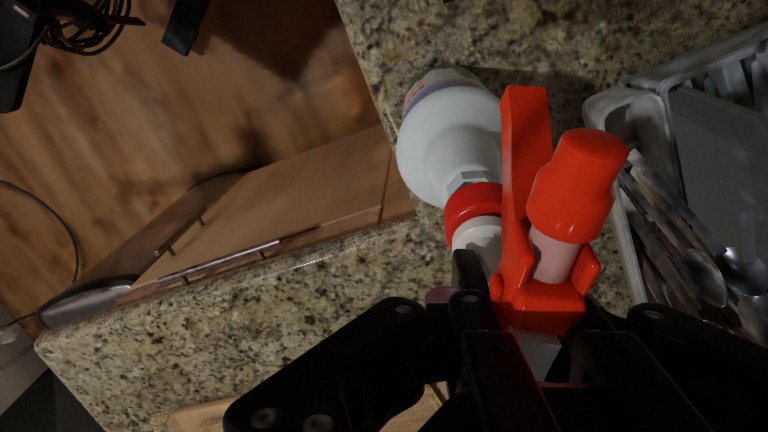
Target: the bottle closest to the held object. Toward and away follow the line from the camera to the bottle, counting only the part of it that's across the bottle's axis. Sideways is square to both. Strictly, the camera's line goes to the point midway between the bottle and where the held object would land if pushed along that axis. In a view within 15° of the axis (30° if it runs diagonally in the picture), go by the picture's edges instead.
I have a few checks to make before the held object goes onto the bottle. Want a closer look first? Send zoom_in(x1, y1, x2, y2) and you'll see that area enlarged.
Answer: zoom_in(290, 70, 610, 390)
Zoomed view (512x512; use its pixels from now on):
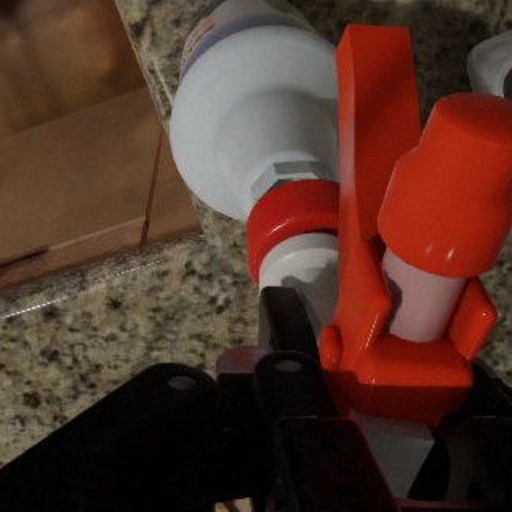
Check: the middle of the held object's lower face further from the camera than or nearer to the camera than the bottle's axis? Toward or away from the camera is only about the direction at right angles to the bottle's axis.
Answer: Nearer
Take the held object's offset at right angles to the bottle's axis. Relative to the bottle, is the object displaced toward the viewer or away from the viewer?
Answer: Toward the viewer
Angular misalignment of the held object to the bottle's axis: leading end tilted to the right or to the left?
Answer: Right
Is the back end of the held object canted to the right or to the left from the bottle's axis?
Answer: Left
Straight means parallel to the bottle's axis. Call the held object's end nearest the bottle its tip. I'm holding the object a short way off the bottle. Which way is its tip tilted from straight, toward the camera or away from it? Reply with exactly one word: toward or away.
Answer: toward
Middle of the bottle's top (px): (294, 212)
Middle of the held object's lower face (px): (307, 228)
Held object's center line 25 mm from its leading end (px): (318, 293)
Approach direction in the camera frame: [0.06, -0.42, 0.91]
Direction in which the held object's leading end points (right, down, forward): [0.06, -0.64, 0.77]
